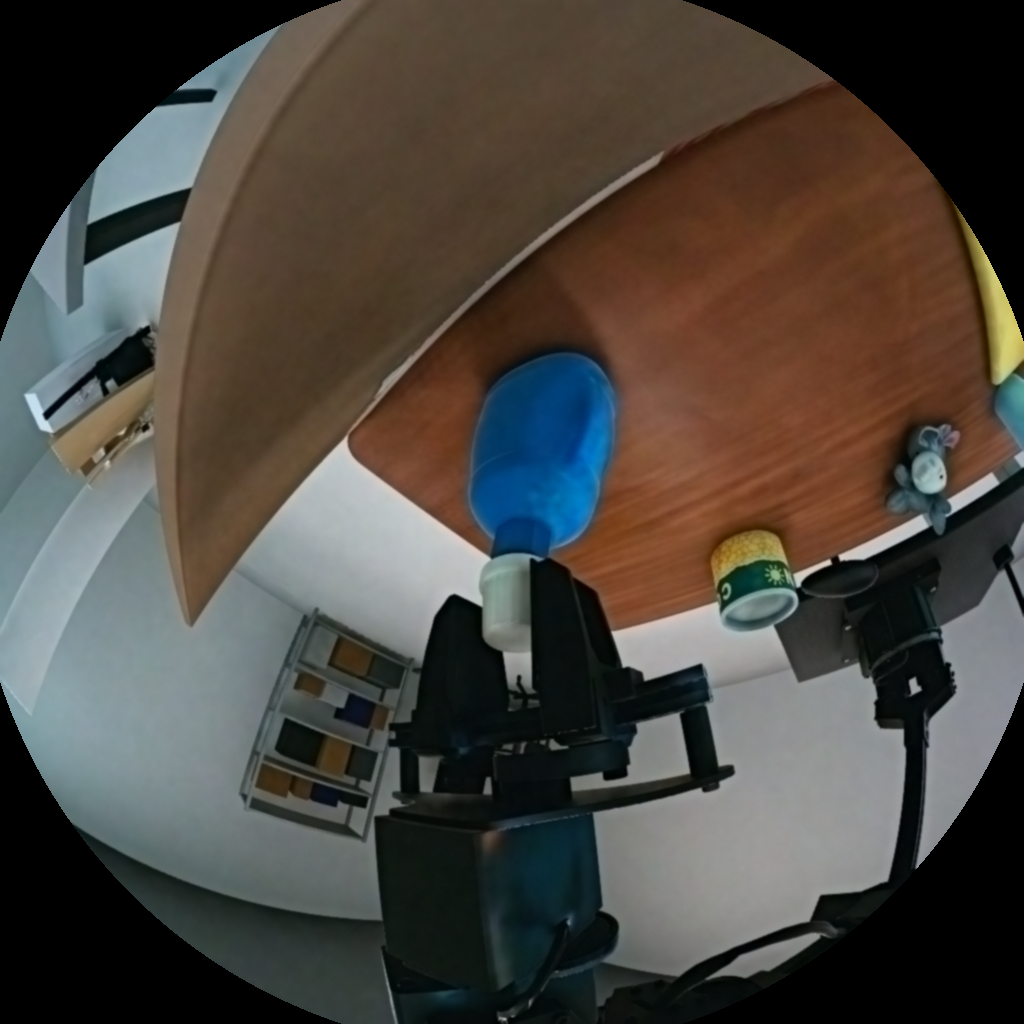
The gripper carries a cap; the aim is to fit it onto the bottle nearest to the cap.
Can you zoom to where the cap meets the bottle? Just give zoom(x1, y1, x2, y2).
zoom(430, 520, 590, 680)
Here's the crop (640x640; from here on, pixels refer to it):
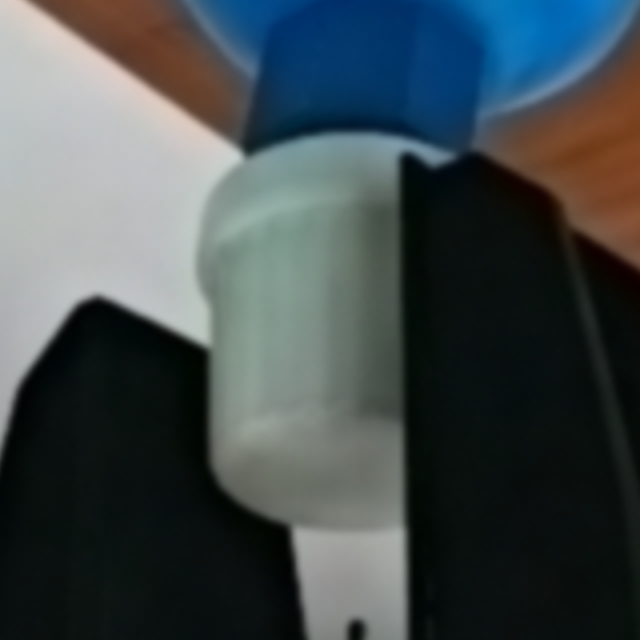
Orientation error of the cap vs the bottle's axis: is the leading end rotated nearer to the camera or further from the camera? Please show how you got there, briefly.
If it were straight, the cap would be seen about 59° from end-on
It's seen about 53° from end-on
Its tail end leans 59 - 53 = 6° nearer to the camera, so its leading end points further from the camera
Answer: Further
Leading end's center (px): (355, 226)
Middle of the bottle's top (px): (356, 182)
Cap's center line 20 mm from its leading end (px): (349, 436)
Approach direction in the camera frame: [0.16, -0.74, 0.65]
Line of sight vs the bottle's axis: 57°
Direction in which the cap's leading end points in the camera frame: [0.03, -0.68, 0.73]
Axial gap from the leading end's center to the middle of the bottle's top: 4.3 mm
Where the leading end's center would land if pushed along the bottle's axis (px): (362, 184)
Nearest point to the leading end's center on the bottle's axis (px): (348, 224)
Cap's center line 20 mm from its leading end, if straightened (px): (315, 444)
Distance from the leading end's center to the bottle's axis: 0.6 mm
